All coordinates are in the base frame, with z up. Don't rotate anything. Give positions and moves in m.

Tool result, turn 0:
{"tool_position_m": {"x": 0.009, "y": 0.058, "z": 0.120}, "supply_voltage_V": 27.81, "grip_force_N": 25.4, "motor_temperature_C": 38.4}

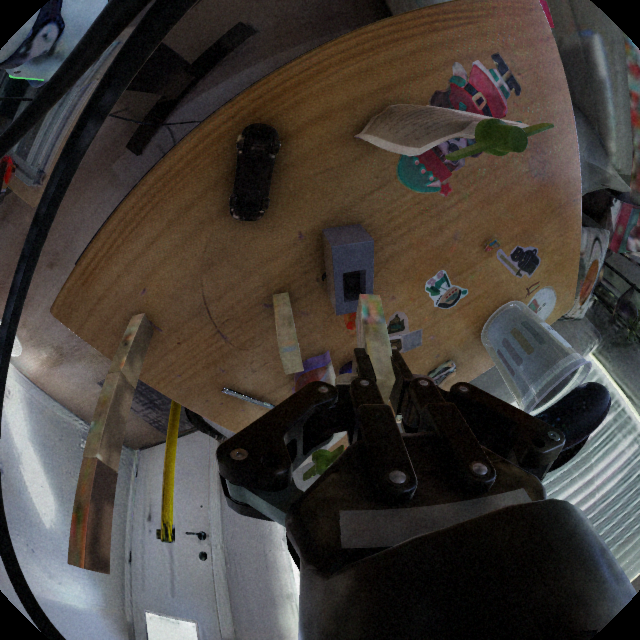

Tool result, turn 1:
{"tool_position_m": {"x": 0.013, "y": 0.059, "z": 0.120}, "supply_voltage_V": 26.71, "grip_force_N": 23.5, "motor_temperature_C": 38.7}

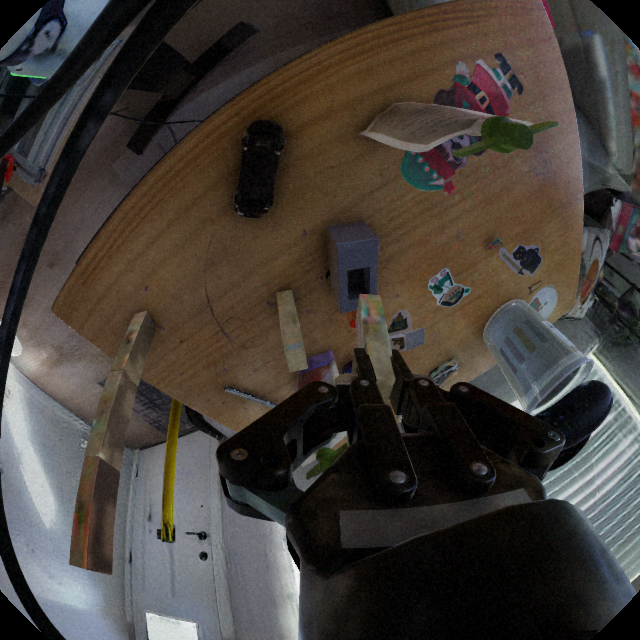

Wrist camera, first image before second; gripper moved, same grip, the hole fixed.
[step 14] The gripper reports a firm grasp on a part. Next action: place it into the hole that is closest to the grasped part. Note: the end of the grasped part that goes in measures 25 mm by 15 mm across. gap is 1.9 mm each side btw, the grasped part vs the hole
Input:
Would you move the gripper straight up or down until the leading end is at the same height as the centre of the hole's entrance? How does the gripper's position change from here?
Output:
{"x": 0.000, "y": 0.000, "z": -0.031}
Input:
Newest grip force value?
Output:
23.5 N
